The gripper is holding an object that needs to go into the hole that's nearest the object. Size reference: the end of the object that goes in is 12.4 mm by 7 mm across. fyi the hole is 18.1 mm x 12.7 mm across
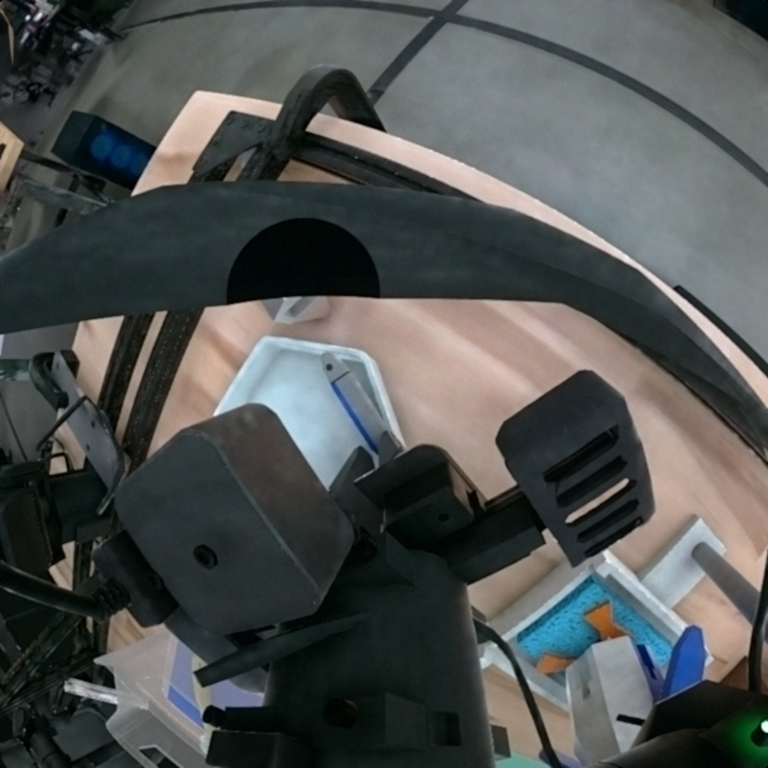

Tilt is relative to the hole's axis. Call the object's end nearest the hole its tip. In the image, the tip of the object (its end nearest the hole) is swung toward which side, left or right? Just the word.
right
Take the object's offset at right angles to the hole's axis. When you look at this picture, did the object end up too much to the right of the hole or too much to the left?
left
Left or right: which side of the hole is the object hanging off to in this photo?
left
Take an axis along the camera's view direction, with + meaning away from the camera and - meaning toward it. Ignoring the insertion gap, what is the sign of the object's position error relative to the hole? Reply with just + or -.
+
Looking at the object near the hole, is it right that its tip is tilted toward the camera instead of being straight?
Yes
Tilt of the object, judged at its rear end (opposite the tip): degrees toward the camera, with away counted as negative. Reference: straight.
-7°
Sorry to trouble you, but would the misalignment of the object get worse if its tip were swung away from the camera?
No
